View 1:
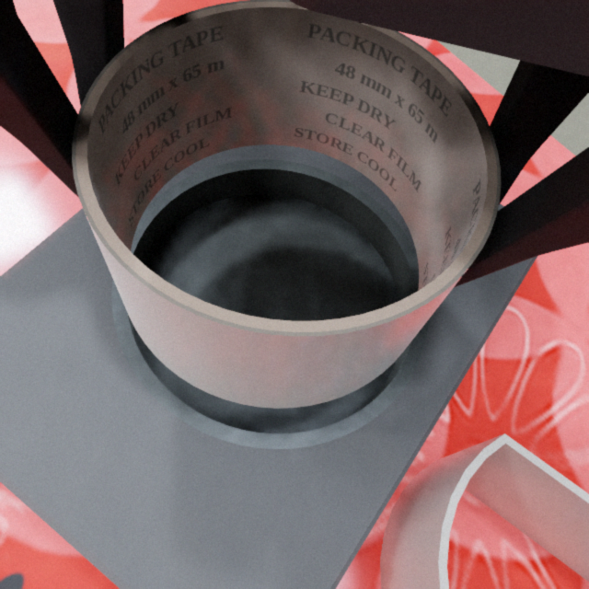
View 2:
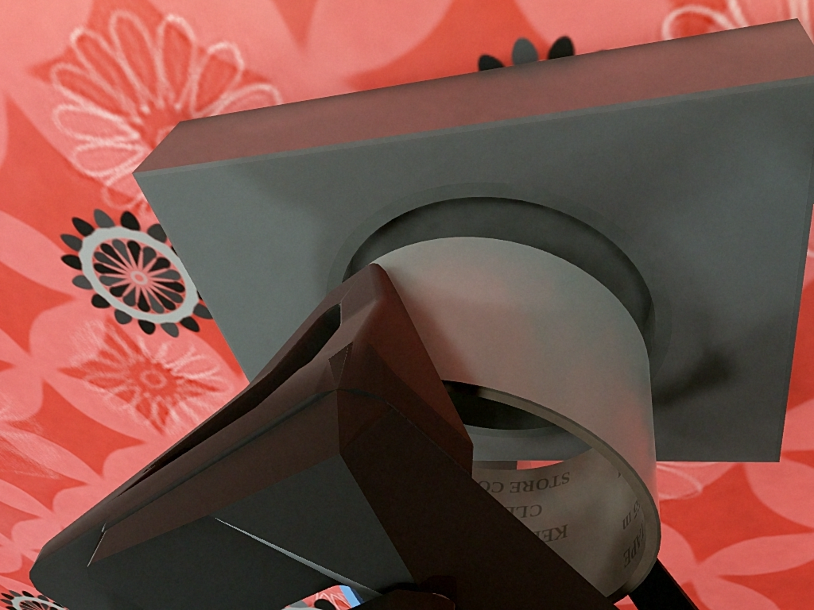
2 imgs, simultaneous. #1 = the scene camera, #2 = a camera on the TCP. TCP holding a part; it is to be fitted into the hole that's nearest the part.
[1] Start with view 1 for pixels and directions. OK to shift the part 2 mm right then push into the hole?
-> Not yet. Tilt the part's rear end 3° right, pivoting on its leading end. Then make that move, and slide it straight in.
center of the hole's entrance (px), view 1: (276, 286)
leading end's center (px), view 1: (277, 256)
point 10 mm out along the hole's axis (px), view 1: (280, 271)
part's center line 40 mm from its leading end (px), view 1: (291, 156)
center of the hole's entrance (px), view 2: (490, 329)
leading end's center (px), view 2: (479, 372)
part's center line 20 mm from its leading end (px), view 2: (468, 431)
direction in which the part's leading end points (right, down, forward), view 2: [0.21, -0.62, 0.76]
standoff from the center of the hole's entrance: 18 mm
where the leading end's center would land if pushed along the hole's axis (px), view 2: (487, 325)
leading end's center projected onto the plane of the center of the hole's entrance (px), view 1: (271, 285)
